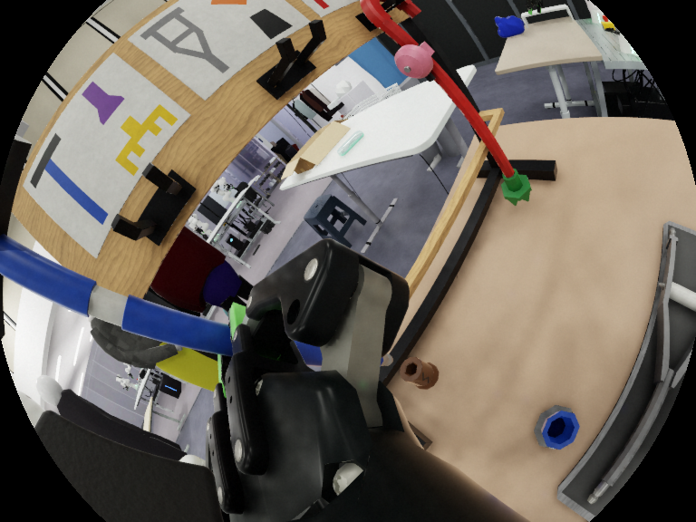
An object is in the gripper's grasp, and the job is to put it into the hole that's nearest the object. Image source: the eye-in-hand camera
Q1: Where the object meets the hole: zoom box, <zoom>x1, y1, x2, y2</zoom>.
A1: <zoom>340, 300, 440, 400</zoom>
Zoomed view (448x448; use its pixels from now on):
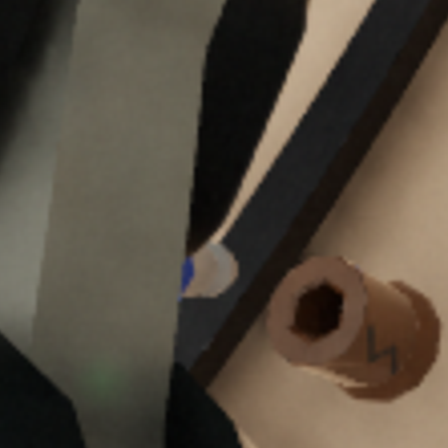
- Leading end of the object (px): (222, 269)
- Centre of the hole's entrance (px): (314, 309)
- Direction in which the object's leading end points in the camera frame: [0.65, 0.34, 0.68]
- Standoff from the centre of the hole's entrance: 36.0 mm
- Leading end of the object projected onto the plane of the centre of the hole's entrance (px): (300, 306)
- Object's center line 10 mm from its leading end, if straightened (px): (197, 257)
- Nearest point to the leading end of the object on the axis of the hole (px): (236, 273)
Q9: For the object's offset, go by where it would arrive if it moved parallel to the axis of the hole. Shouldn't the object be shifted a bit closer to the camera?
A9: Yes
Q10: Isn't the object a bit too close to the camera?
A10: No
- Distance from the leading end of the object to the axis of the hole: 4.2 mm
